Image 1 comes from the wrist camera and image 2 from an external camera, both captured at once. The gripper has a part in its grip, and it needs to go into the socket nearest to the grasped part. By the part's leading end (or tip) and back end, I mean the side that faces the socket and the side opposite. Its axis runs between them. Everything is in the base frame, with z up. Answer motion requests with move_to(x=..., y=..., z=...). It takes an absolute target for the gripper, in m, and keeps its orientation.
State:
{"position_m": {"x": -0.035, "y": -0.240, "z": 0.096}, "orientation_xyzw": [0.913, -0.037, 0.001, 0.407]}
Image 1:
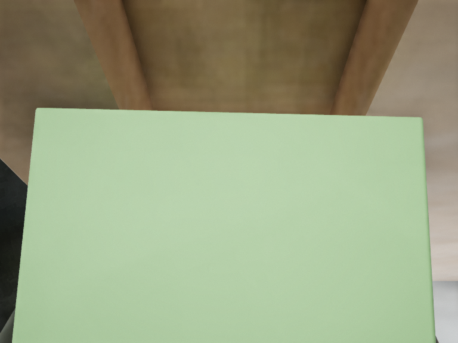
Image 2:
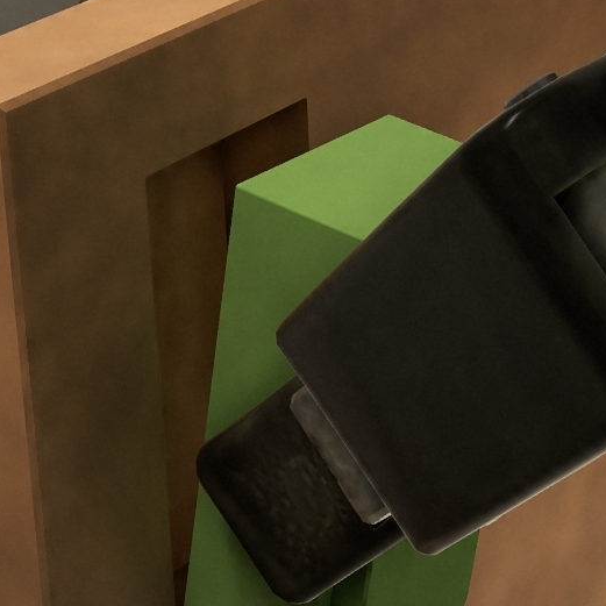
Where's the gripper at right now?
{"x": -0.035, "y": -0.240, "z": 0.096}
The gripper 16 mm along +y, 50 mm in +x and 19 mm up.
move_to(x=0.015, y=-0.224, z=0.115)
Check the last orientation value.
[0.913, -0.037, 0.001, 0.407]
